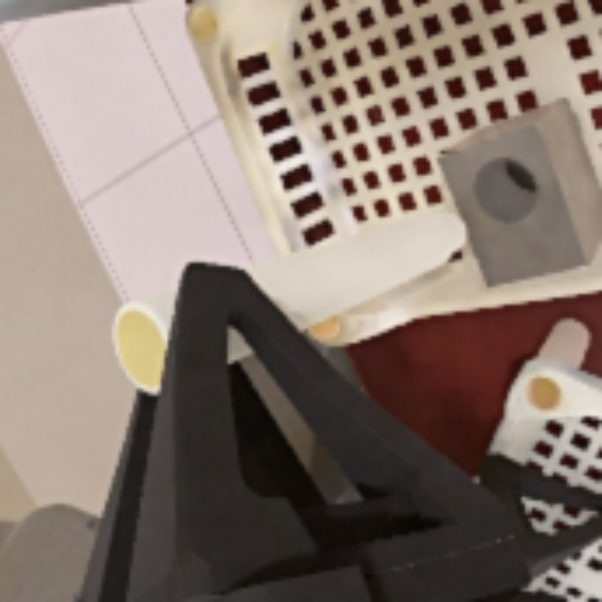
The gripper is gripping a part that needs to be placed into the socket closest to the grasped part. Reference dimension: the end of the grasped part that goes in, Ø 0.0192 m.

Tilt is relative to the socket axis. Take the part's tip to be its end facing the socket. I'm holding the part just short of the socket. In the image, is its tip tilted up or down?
Down
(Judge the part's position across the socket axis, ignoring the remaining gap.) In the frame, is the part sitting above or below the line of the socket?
Below
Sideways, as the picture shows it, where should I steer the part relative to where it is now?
Further right
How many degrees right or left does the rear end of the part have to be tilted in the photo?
4.7° right.
